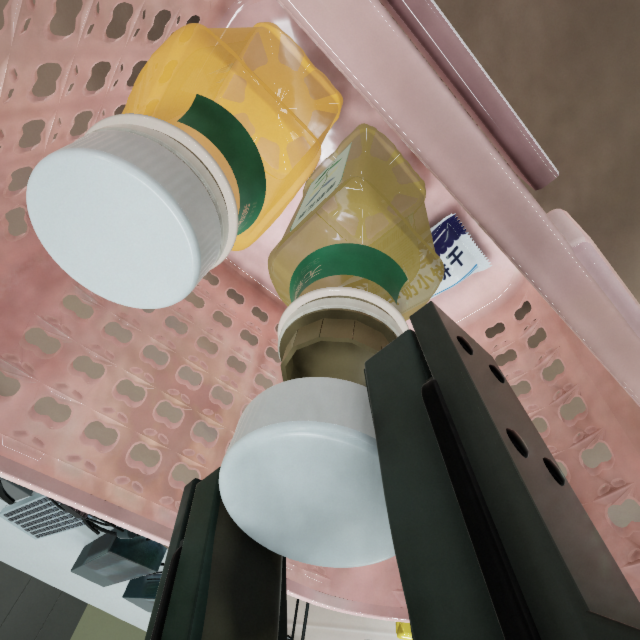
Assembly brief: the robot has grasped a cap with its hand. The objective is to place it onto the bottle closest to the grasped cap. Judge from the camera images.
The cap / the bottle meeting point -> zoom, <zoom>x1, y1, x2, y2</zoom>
<zoom>190, 190, 560, 560</zoom>
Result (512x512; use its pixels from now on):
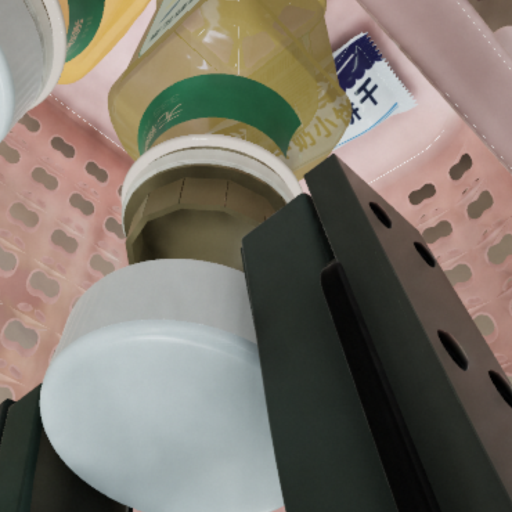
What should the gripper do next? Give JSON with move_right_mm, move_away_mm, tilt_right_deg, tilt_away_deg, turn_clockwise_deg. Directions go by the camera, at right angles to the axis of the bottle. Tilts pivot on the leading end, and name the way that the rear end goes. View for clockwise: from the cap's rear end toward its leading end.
{"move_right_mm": 0.1, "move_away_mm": 9.5, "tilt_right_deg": 1, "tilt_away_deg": 12, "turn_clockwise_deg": 0}
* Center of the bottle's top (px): (203, 263)
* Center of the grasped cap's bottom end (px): (189, 362)
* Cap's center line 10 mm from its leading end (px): (179, 420)
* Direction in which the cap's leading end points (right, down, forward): [0.15, -0.45, 0.88]
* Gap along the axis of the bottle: 27.9 mm
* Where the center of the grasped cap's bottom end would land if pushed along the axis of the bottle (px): (207, 231)
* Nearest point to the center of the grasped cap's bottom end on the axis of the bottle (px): (186, 393)
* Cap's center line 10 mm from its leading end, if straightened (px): (180, 429)
